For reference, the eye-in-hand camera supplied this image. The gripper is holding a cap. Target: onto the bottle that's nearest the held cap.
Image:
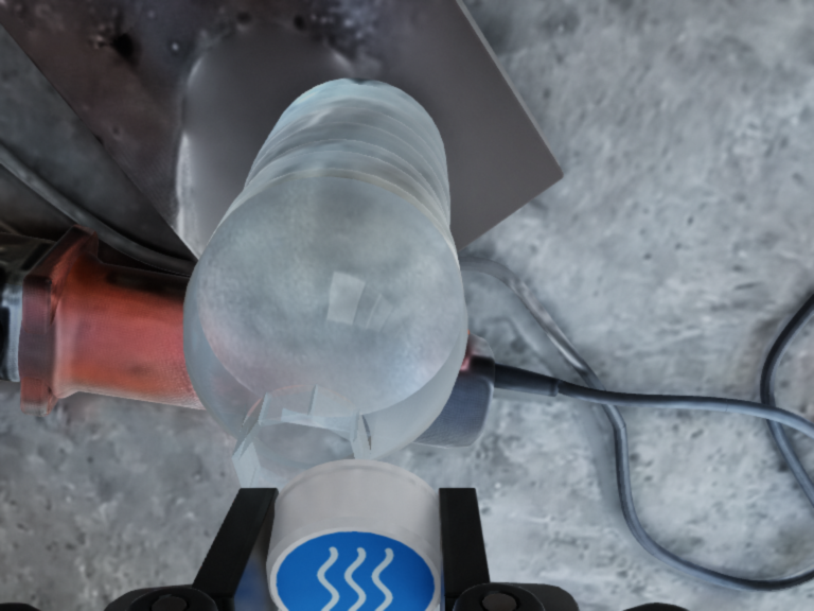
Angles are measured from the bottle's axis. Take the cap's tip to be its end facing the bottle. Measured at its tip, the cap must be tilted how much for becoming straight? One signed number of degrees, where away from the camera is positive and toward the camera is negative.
+8°

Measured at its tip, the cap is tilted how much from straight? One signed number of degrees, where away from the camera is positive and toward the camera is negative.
-8°

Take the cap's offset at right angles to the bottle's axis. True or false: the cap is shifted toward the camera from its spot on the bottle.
False

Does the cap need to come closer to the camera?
Yes.

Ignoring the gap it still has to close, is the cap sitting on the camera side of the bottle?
No

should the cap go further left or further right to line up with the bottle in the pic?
further left

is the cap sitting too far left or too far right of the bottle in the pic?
too far right

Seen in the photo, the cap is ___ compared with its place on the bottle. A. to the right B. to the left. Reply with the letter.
A
